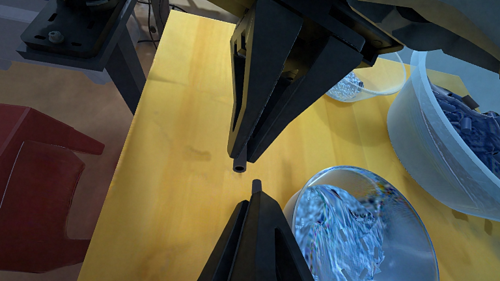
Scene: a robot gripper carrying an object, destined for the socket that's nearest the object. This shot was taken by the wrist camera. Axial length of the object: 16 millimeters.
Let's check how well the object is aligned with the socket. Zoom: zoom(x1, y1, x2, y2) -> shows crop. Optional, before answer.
zoom(220, 120, 320, 220)
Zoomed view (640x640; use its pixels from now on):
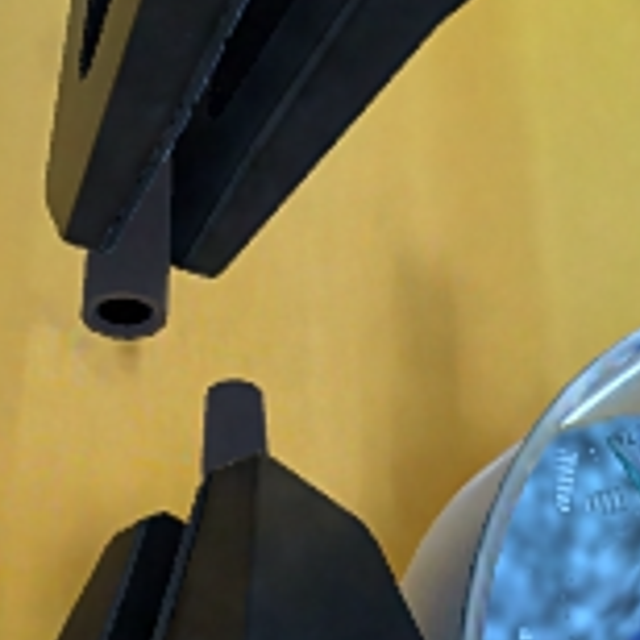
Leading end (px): (234, 395)
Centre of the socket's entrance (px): (124, 316)
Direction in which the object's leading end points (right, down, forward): [0.01, -0.70, 0.72]
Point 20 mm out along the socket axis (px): (108, 514)
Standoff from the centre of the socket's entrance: 16 mm
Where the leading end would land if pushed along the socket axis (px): (236, 227)
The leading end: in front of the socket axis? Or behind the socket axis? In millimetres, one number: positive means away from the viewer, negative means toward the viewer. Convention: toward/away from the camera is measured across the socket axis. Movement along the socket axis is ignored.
-15
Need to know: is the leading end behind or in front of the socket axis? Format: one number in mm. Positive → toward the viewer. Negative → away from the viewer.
15
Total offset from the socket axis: 18 mm
